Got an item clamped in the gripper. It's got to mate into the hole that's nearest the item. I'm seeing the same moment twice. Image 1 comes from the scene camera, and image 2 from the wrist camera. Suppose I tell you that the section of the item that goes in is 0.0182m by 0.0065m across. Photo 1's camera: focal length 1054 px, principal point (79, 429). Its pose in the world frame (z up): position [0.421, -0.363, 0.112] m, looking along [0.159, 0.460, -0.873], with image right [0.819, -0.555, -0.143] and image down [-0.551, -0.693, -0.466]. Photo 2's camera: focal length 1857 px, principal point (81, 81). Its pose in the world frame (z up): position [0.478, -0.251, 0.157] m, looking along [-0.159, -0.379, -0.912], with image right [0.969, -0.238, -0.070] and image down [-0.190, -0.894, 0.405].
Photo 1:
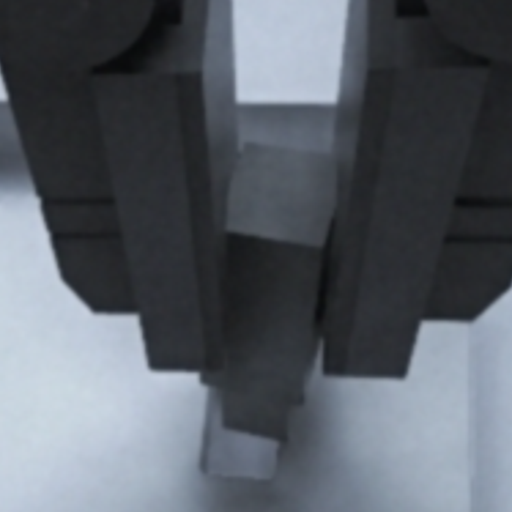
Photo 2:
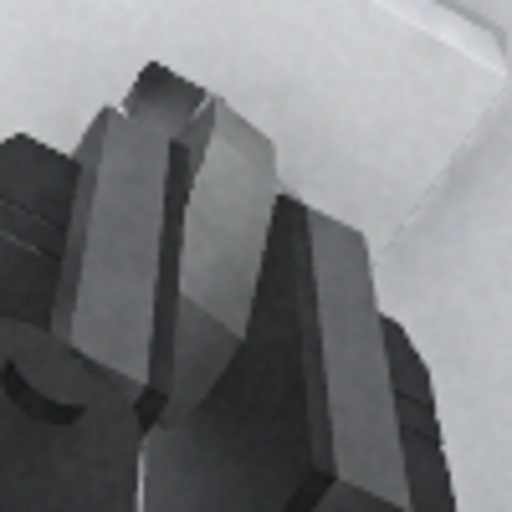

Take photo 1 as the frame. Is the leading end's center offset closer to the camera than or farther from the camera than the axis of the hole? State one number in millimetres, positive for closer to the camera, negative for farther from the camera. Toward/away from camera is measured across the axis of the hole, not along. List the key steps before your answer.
Photo 1: leading end at (277, 359), hole at (244, 391)
Photo 2: leading end at (172, 193), hole at (130, 171)
Let g be the gap along the axis, d the offset away from photo 1's camera, and s the offset to the right in photo 1
s ≈ 3.3 mm
In photo 1 it looks 3.3 mm out along the axis: 0.5 g + 0.87 d - 0.03 s = 3.3
In photo 2 it looks 1.5 mm out along the axis: 0.45 g - 0.83 d + 0.32 s = 1.5
Solving: g = 4.0 mm, d = 1.6 mm
Answer: -1.6
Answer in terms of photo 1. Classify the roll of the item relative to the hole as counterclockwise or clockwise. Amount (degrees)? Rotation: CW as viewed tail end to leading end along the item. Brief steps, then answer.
Across its leading end, its midline runs from (246, 352) to (309, 366)
Matched to the hole, that would run from (245, 357) to (309, 361)
So it's rolled about 10° clockwise
Answer: clockwise, 10°
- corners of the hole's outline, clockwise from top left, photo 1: (216, 312), (287, 316), (275, 478), (198, 472)
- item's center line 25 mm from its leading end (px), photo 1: (282, 196)
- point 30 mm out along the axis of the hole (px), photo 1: (242, 206)
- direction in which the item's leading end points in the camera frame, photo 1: [0.15, 0.47, 0.87]
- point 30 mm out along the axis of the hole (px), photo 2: (111, 361)
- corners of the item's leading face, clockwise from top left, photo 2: (215, 95), (275, 143), (132, 287), (73, 242)
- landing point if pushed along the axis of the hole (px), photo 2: (173, 172)
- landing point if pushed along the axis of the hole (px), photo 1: (276, 378)
